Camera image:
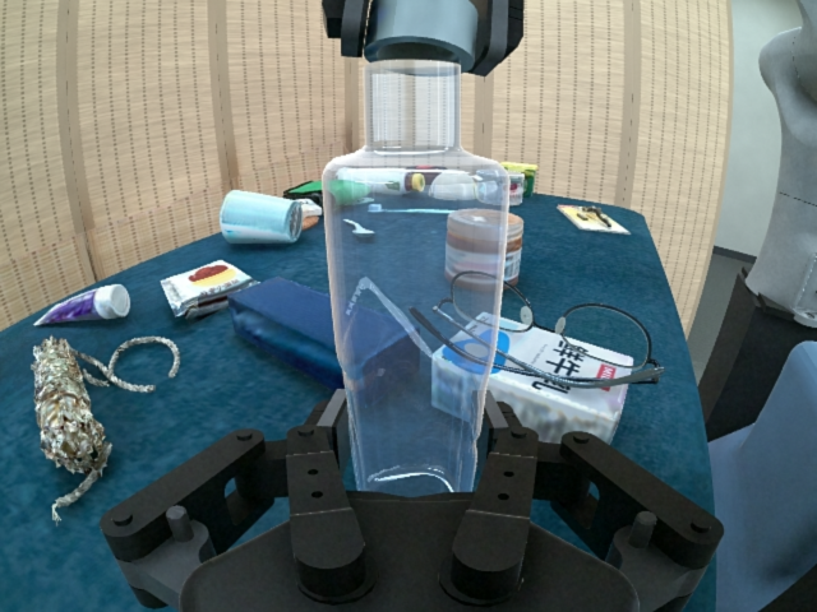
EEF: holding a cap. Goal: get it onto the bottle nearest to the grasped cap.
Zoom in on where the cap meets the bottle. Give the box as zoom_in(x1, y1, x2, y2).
zoom_in(310, 0, 520, 210)
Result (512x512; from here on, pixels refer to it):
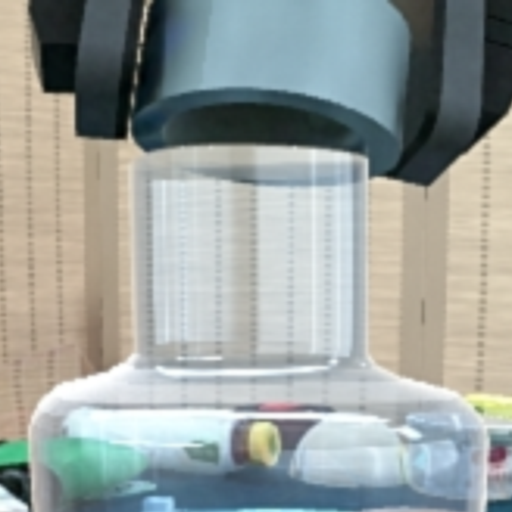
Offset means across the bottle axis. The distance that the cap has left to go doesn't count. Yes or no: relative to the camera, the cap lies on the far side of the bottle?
Yes
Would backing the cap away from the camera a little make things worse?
Yes
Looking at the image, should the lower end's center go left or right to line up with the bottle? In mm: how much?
Left, 2 mm
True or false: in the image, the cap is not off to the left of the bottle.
True
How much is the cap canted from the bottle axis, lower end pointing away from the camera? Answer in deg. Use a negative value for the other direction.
-12
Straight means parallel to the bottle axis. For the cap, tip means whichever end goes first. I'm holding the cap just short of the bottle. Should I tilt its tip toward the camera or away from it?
Away from the camera.
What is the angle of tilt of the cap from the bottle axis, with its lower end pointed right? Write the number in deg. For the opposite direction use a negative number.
-6
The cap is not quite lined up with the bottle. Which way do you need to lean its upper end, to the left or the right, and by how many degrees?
To the left, 6°
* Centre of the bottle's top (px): (245, 163)
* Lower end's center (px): (264, 143)
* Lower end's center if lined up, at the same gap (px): (244, 122)
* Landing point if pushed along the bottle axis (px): (264, 179)
